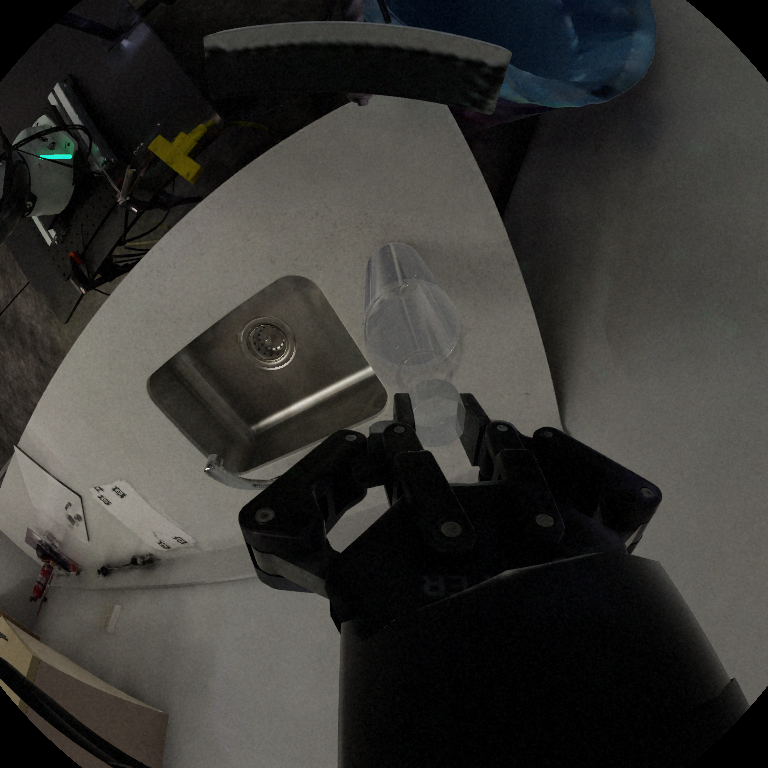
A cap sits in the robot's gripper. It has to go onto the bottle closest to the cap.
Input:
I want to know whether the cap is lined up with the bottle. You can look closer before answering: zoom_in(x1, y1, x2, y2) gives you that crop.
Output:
zoom_in(360, 330, 470, 440)
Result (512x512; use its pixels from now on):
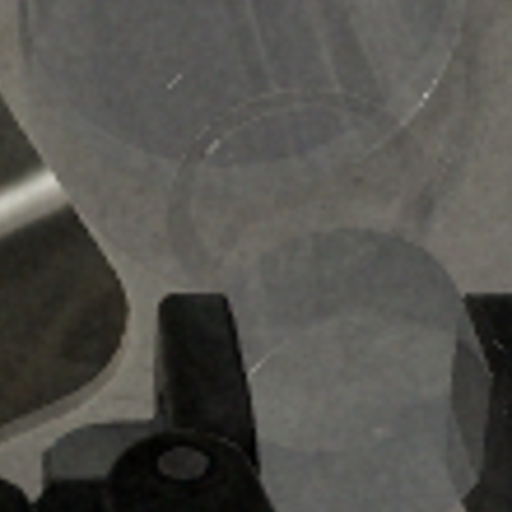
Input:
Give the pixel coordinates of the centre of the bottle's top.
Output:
[303, 216]
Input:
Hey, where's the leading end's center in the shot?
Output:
[337, 345]
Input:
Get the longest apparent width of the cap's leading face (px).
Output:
265 px
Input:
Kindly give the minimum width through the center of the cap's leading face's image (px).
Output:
219 px
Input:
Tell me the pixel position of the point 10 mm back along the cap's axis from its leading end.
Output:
[349, 396]
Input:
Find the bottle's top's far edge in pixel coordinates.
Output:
[331, 323]
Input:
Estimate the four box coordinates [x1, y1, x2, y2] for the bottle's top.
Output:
[168, 95, 436, 327]
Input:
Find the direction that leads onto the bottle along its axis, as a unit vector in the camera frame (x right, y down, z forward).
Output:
[-0.04, -0.54, 0.84]
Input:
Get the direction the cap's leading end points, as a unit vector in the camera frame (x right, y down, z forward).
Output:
[-0.01, -0.49, 0.87]
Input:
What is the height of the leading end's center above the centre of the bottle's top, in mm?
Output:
21.9 mm
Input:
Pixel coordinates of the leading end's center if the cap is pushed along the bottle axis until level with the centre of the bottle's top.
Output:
[309, 240]
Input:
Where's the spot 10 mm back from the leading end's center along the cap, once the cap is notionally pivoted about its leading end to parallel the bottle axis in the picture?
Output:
[351, 400]
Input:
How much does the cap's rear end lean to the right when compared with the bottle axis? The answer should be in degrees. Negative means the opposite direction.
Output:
0
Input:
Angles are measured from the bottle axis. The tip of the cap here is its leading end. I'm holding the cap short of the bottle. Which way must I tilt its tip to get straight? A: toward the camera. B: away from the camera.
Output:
A
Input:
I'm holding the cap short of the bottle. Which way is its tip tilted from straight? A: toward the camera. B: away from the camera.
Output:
B
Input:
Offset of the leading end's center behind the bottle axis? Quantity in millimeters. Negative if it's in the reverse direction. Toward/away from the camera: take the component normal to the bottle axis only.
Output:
3.5
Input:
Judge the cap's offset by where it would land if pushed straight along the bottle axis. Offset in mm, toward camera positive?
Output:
-3.5 mm
